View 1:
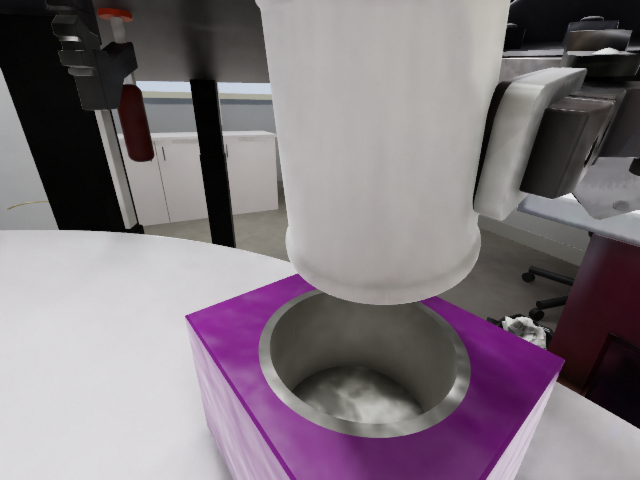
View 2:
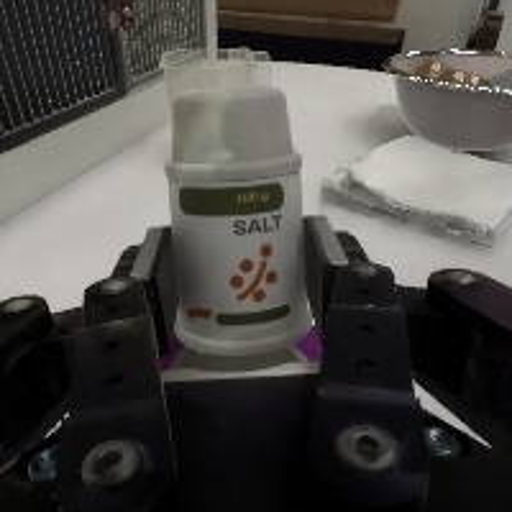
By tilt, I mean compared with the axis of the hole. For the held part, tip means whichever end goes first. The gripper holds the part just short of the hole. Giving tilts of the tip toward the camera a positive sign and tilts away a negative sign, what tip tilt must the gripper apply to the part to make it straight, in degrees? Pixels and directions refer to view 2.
-15°
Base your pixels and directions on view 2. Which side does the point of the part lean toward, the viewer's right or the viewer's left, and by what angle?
The viewer's right, 5°
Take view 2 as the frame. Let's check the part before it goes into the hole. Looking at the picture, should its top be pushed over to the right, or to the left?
Right
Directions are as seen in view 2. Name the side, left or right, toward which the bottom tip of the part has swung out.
right
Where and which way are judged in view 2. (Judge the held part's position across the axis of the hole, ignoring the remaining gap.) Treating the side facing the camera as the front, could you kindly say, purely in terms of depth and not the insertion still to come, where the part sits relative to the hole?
In front of it
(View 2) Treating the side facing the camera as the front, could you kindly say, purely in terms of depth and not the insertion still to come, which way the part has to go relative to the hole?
Toward the back
